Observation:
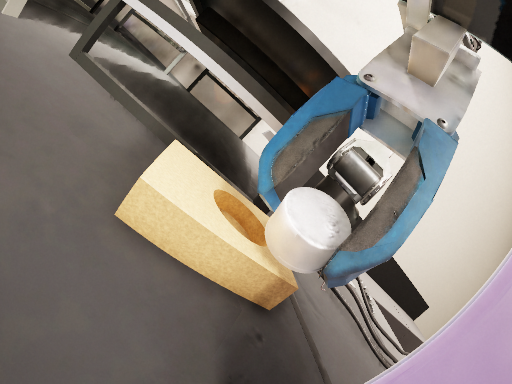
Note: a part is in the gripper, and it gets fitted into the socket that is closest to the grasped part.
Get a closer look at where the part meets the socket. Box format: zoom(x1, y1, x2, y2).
zoom(150, 164, 370, 384)
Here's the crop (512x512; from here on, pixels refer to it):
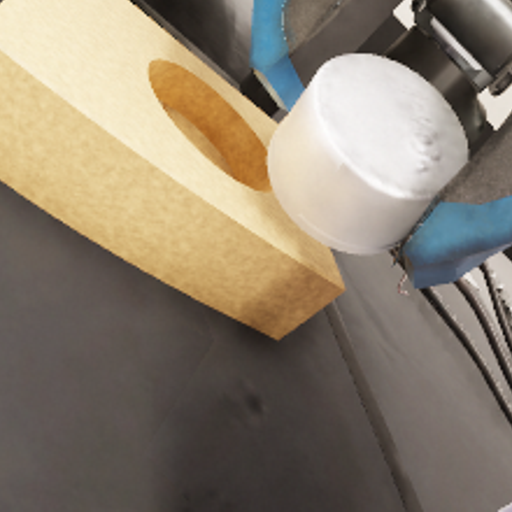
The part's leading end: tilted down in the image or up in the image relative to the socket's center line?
down
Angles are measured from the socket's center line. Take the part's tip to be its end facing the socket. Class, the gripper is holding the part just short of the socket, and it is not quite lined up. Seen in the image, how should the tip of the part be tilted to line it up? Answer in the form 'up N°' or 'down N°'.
up 9°
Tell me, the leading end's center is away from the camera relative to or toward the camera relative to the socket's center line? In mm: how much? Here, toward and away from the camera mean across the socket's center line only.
away, 1.7 mm
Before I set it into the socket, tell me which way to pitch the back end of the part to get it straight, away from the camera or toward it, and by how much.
Away from the camera by 34°
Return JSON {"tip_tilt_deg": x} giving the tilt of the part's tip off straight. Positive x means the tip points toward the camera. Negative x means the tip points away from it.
{"tip_tilt_deg": -34}
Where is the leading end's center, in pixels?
[346, 177]
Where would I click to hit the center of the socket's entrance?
[215, 123]
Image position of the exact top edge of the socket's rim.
[158, 58]
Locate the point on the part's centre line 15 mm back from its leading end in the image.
[377, 142]
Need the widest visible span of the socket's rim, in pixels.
179 px
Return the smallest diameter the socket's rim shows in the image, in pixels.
55 px
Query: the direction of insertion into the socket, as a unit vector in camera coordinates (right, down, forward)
[-0.70, 0.69, 0.19]
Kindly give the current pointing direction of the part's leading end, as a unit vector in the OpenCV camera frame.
[-0.33, 0.66, 0.68]
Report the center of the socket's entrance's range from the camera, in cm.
13.5 cm
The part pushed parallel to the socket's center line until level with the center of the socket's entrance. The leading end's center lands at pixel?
[303, 215]
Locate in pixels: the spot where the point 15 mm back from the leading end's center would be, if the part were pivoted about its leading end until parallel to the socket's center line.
[393, 135]
